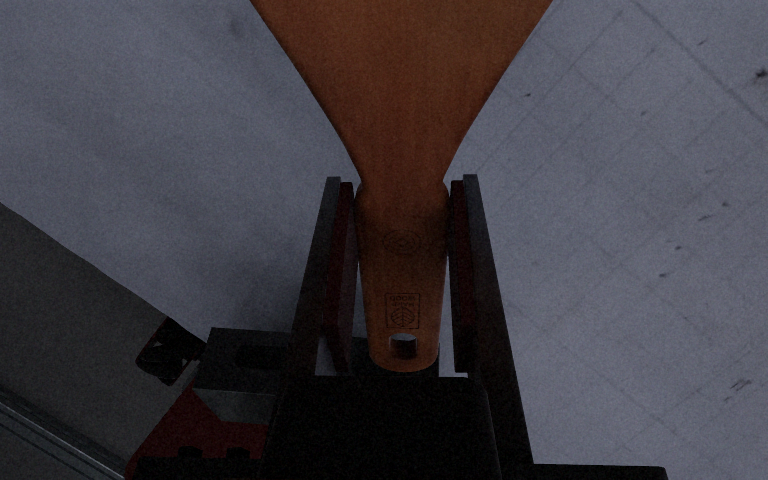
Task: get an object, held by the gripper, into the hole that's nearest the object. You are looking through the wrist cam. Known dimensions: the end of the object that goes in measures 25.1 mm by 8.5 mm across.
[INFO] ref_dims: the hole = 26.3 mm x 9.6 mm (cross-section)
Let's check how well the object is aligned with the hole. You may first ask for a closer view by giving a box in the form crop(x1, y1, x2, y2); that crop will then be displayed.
crop(290, 170, 530, 410)
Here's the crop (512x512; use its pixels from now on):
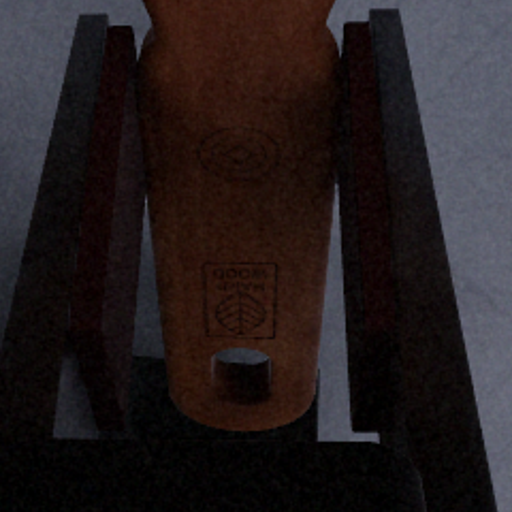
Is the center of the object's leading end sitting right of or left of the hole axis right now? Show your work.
Leading end at (242,415), hole at (203,418)
Gap along the axis ≈ 1.6 mm
Pushed straight in, it lands at (242,418)
Its miss has a component of 38.2 px right
Scale that way ≈ 5.52 px/mm
Offset = 38.2 / 5.52 = 6.9 mm
Answer: Right
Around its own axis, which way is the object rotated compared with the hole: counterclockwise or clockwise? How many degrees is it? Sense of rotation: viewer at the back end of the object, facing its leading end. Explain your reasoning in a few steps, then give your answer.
Across its leading end, its midline runs from (209,414) to (275,415)
Matched to the hole, that would run from (209,412) to (275,417)
So it's rolled about 3° counterclockwise
Answer: 3° counterclockwise
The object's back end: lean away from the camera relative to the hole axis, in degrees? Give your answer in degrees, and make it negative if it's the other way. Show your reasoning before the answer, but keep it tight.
If it were straight, the object would be seen about 23° from end-on
It's seen about 27° from end-on
Its back end leans 27 - 23 = 4° farther from the camera, so its leading end points closer to the camera
Answer: 4
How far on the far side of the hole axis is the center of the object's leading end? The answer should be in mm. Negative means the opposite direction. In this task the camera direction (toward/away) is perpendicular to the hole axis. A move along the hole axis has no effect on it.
-0.4
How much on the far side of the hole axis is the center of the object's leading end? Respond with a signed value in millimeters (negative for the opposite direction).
-0.4
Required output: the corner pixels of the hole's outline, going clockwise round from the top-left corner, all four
(135,388), (277,398), (275,449), (128,438)
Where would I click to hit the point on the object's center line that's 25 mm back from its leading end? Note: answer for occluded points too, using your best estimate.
(241,344)
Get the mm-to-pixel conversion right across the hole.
5.5
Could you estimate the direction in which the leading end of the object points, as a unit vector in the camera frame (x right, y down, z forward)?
[0.03, 0.65, 0.76]
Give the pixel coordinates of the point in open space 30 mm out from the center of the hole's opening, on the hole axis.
(197,344)
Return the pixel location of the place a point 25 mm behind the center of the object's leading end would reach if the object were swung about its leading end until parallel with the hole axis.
(241,353)
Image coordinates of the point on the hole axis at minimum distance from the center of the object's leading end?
(203,414)
